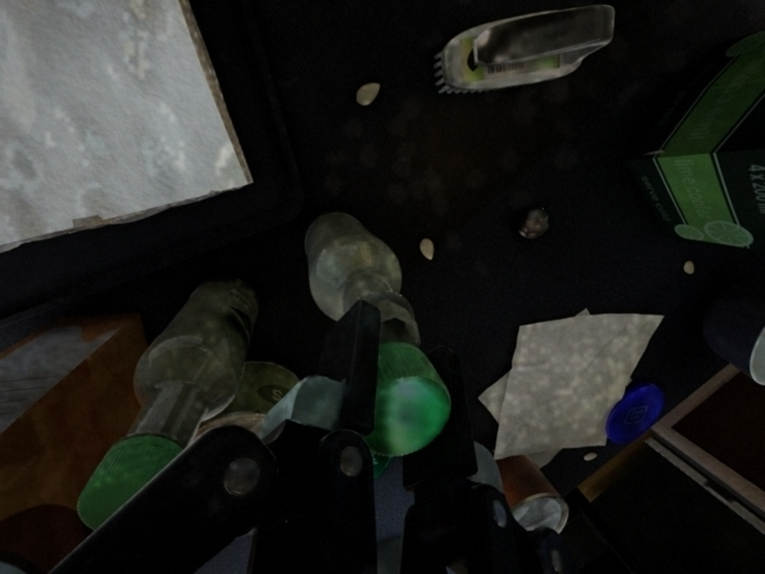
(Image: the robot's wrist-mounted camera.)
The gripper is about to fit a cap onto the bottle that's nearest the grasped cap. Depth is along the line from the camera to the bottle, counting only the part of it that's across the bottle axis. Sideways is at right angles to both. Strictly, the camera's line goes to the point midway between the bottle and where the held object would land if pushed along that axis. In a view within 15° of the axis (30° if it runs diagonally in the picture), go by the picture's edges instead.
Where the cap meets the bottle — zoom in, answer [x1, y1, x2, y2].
[290, 280, 460, 450]
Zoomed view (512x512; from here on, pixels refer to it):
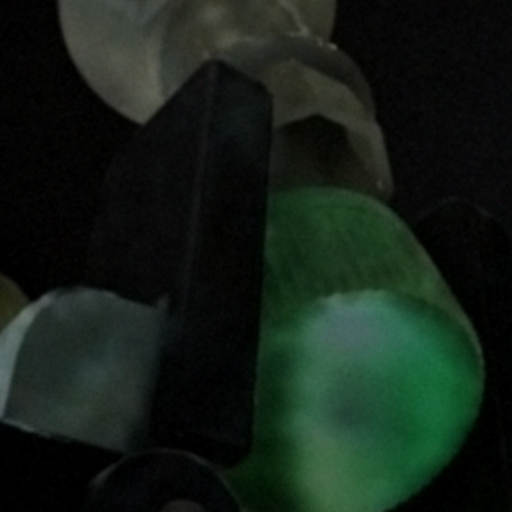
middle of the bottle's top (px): (303, 189)
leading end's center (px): (297, 303)
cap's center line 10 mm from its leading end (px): (326, 372)
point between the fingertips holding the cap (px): (314, 185)
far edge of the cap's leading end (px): (343, 394)
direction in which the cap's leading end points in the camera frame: [-0.24, -0.35, 0.91]
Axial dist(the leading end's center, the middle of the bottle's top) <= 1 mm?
no
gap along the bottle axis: 14 mm
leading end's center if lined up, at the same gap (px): (340, 257)
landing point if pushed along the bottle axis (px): (265, 231)
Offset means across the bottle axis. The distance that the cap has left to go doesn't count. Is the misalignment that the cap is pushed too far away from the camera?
Yes
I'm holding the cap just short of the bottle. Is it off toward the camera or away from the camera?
It's off away from the camera.
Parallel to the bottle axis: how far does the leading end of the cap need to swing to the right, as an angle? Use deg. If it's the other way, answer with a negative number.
-1
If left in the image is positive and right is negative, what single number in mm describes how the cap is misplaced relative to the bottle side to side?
+6 mm
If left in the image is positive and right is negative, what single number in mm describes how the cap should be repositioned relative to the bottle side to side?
-6 mm
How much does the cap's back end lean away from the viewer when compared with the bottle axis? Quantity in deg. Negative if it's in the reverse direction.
+1
